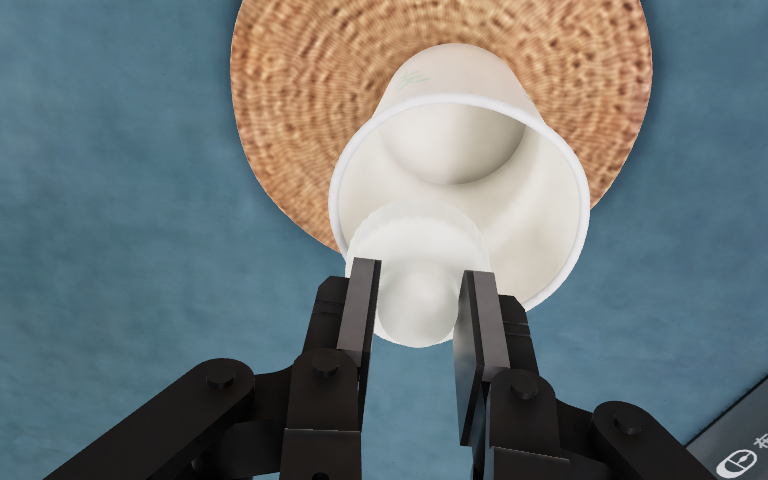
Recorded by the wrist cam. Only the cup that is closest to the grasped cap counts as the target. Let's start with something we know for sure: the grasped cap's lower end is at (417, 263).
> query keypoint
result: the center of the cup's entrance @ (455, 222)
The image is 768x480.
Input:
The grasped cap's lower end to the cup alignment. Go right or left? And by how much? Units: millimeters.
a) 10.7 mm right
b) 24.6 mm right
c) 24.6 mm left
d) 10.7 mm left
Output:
a

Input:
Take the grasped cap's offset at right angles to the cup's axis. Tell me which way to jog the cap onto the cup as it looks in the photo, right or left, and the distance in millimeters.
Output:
Right, 10.7 millimeters

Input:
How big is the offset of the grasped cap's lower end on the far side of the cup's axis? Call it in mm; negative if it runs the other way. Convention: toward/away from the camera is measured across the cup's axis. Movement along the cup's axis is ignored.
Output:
+7.9

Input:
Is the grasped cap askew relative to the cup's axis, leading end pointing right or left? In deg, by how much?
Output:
left, 1.2 deg

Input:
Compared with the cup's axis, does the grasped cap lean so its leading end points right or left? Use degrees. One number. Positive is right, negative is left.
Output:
-1.2

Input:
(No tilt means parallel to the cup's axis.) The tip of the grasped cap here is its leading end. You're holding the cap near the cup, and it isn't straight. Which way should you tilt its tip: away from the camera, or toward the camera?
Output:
toward

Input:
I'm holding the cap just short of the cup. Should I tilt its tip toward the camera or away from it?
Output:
Toward the camera.

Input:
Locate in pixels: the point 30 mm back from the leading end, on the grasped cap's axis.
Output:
(417, 317)

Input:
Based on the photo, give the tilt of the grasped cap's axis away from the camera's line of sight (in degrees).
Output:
25.1 deg

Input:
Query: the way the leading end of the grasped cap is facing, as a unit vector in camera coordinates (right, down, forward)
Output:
[0.04, -0.40, 0.92]

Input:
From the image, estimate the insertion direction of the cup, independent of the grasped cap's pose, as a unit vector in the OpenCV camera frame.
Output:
[0.05, -0.51, 0.86]

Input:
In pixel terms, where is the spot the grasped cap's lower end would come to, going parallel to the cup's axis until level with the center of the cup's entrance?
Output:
(417, 247)
